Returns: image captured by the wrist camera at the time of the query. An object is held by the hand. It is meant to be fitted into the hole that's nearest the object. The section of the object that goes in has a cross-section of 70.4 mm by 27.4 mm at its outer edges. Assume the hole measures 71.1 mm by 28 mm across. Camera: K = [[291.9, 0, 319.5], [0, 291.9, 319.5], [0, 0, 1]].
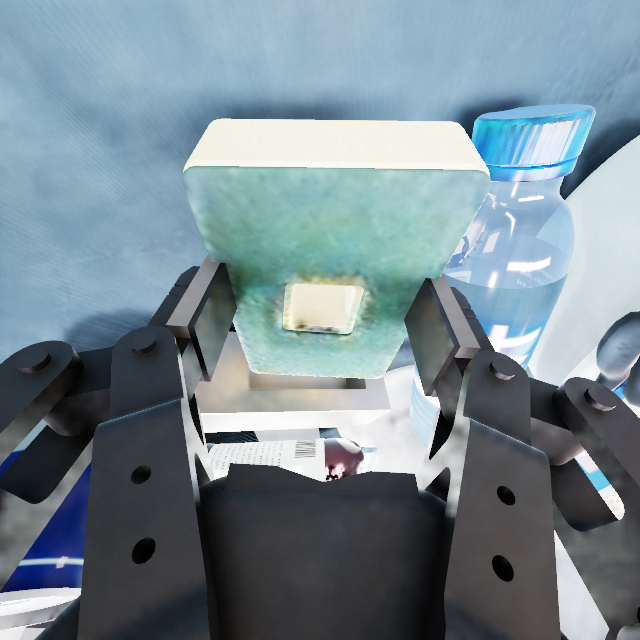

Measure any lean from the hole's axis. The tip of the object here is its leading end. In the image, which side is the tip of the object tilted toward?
Right
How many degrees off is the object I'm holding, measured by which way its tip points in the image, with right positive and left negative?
16°
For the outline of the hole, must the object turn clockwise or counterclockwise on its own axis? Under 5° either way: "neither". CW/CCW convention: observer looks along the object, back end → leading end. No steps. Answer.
Counterclockwise
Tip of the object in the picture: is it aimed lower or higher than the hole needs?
lower
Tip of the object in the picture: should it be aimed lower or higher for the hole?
higher
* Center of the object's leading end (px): [317, 354]
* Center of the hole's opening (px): [309, 366]
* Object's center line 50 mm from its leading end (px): [322, 295]
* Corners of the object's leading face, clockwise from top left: [261, 330], [374, 336], [378, 380], [253, 374]
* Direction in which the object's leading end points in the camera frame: [-0.05, 0.58, 0.81]
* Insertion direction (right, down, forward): [-0.32, 0.53, 0.79]
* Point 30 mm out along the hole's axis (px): [326, 342]
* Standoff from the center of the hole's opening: 15.0 mm
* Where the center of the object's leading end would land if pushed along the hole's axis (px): [309, 365]
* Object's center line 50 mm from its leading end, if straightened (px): [354, 302]
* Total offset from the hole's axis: 0.5 mm
